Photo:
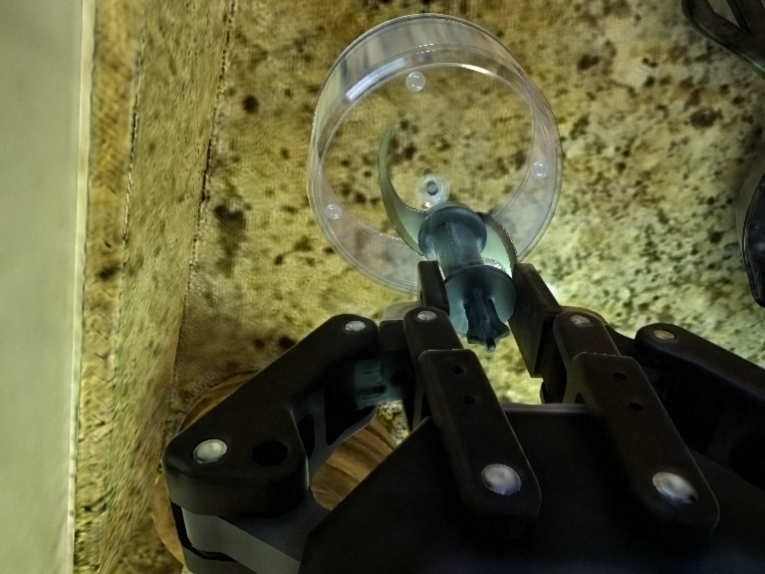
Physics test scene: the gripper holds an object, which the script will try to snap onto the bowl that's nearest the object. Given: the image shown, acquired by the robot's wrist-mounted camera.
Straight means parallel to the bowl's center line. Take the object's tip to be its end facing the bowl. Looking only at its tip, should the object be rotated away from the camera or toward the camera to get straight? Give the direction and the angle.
Away from the camera, 5°
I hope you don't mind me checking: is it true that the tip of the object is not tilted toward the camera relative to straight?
No
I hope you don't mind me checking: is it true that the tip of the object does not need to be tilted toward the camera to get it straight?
Yes
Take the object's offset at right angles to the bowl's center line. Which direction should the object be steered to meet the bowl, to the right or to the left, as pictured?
It should be steered to the left.
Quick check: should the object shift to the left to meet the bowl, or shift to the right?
It should shift to the left.
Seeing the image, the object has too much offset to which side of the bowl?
The right
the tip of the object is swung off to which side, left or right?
left
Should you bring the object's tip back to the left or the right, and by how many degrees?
The right, 3°
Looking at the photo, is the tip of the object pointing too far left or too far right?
It's pointing too far left.
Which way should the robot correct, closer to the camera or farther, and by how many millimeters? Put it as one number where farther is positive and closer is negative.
-15.5 mm
